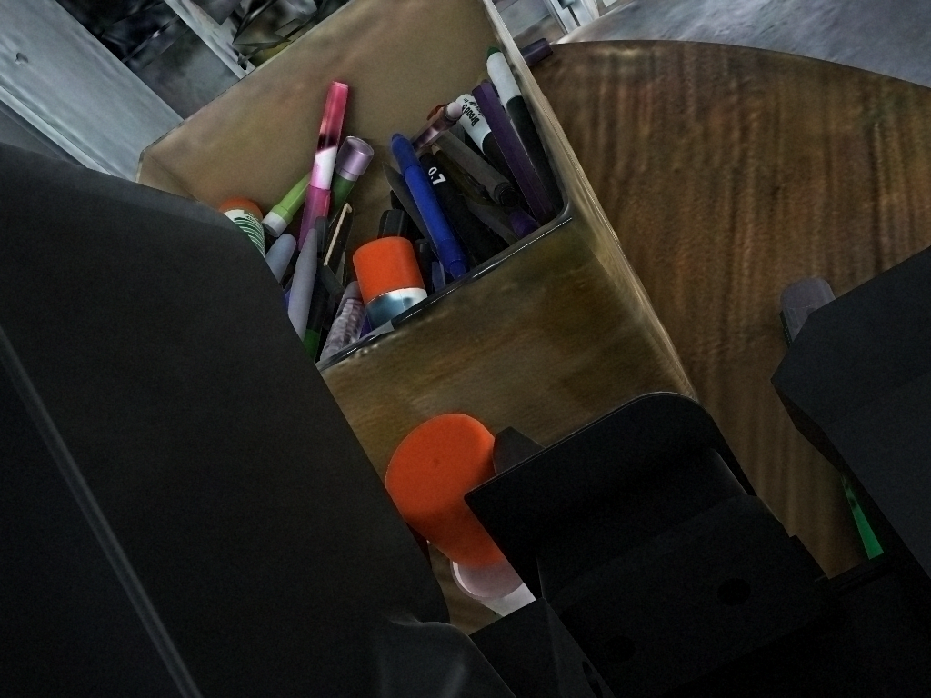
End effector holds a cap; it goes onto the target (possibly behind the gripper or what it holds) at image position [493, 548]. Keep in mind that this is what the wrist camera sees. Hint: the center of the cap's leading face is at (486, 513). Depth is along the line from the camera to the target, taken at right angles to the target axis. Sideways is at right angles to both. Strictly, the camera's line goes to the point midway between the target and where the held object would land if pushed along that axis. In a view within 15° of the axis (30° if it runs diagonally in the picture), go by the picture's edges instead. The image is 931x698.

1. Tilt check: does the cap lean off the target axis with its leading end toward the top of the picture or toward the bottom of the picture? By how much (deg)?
4 degrees down
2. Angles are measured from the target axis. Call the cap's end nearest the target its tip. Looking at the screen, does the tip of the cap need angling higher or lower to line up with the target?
Higher
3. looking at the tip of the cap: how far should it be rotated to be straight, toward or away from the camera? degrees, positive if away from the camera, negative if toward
+3°
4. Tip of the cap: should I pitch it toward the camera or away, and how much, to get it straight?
Away, 3°
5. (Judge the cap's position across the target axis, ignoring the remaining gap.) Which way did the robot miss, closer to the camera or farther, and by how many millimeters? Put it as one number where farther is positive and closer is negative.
+4.6 mm
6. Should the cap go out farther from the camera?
No
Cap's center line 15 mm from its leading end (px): (453, 481)
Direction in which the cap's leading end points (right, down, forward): [0.49, 0.59, 0.64]
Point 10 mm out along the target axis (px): (470, 533)
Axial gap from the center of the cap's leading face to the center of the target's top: 3.2 mm
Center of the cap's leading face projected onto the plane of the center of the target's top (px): (493, 518)
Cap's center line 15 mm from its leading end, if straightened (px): (452, 487)
